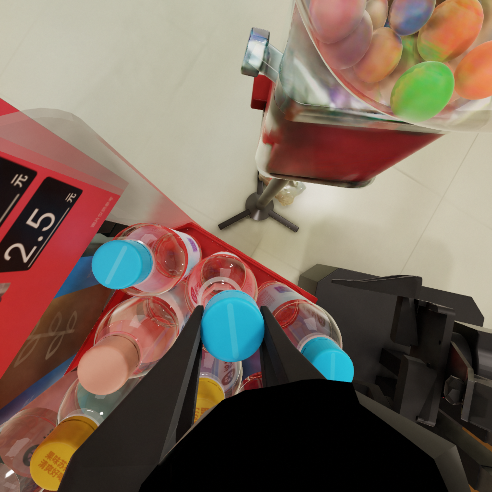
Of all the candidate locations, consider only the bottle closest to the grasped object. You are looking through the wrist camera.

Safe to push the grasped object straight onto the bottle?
No. Move the grasped object 6.9 mm left. Then guide it straight on.

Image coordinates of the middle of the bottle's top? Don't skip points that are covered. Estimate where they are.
(219, 306)

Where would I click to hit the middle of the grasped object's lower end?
(231, 318)

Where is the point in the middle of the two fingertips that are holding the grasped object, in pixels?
(231, 313)

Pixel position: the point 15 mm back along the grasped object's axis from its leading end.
(232, 327)

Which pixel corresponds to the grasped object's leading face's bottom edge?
(231, 346)

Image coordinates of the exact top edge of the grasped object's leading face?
(231, 289)

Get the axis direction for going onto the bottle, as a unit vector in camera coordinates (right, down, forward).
[-0.07, 0.00, 1.00]

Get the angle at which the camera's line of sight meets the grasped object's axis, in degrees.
15.5

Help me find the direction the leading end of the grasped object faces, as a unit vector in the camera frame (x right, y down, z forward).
[-0.08, 0.01, 1.00]

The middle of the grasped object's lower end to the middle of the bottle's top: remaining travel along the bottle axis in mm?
Hard to tell from nearly end-on: about 17 to 34 mm. A look from the side would settle it.

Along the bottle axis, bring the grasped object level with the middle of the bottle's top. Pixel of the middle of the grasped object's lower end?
(231, 307)

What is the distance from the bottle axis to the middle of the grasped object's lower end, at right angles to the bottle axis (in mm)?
7.0
